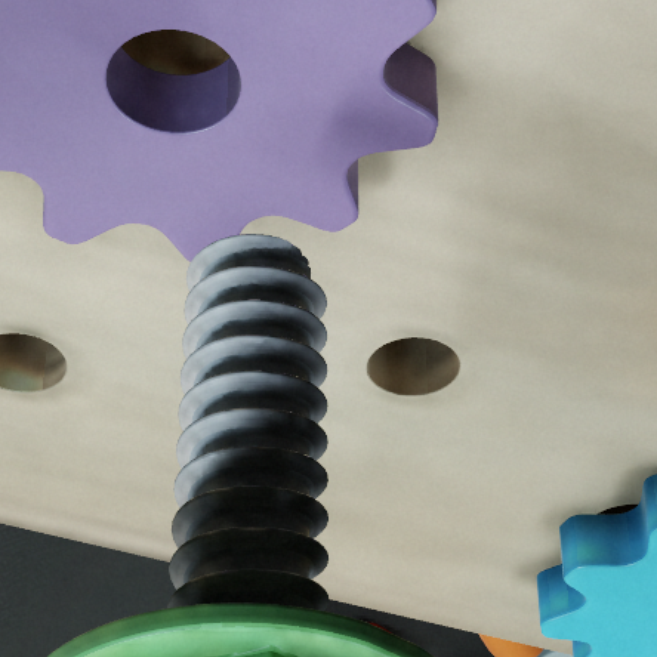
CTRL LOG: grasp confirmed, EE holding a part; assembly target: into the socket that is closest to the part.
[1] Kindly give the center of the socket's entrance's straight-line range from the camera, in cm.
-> 17.6 cm

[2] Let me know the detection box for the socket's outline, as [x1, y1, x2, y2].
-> [106, 30, 240, 133]

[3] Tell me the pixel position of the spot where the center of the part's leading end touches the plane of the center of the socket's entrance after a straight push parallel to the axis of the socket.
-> (254, 86)

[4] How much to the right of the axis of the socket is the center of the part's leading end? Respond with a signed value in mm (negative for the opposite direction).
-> +8

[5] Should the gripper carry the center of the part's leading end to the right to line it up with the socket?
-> No

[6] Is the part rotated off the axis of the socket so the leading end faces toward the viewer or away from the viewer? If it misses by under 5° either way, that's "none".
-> none

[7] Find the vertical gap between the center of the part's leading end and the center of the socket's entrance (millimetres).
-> 24 mm

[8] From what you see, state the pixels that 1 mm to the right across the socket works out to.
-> 10.2

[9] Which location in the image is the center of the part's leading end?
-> (249, 273)

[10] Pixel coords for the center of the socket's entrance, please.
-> (173, 83)

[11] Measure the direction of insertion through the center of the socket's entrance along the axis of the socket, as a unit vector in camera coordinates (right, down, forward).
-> [0.00, -0.84, 0.54]

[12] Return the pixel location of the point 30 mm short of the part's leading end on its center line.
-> (241, 543)

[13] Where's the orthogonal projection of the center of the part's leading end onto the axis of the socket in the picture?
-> (161, 270)
